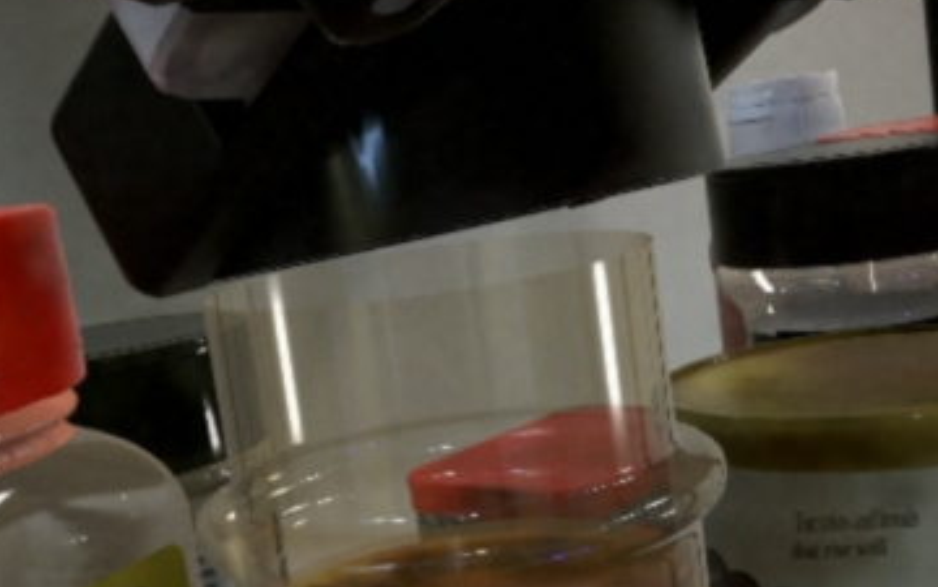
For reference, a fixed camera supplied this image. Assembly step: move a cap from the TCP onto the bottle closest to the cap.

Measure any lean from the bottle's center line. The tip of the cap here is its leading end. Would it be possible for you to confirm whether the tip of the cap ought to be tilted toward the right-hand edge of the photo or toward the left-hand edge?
It ought to be tilted toward the left-hand edge.
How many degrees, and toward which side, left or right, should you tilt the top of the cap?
4 degrees, right
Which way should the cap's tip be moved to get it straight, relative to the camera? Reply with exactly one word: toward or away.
away
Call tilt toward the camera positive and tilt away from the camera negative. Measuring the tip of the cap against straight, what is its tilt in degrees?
+5°
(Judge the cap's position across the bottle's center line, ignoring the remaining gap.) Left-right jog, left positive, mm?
3 mm
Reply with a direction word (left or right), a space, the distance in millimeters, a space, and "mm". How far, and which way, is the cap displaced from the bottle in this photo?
right 3 mm
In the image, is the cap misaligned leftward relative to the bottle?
No
